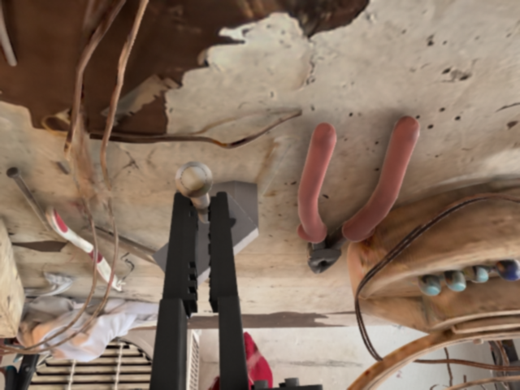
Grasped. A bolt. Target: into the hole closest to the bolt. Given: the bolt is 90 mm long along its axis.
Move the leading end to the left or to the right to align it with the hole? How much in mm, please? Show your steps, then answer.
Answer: Leading end at [206, 217], hole at [225, 218]
Gap along the axis ≈ 7.6 mm
Pushed straight in, it lands at [208, 219]
Its miss has a component of 16.7 px to the left
Scale that way ≈ 2.05 px/mm
Offset = 16.7 / 2.05 = 8.1 mm
Answer: Right, 8.1 mm
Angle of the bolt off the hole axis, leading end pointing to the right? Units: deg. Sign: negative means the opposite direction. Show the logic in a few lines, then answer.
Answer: Leading end at [206, 217]
50 mm back along its center line: [201, 202]
If it were straight, that would be at [185, 198]
The difference has a component of 16.2 px to the right
At about 2.88 px/mm, that's 16.2 / 2.88 = 5.6 mm
Its rear end leans asin(5.6 / 50) = 6° that way, so its leading end points to the left
Answer: -6
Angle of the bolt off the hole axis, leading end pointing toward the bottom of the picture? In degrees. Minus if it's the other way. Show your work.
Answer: Leading end at [206, 217]
50 mm back along its center line: [201, 202]
If it were straight, that would be at [185, 198]
The difference has a component of 3.5 px toward the bottom of the picture
At about 2.84 px/mm, that's 3.5 / 2.84 = 1.2 mm
Its rear end leans asin(1.2 / 50) = 1° that way, so its leading end points toward the top of the picture
Answer: -1
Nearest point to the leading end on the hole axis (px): [223, 216]
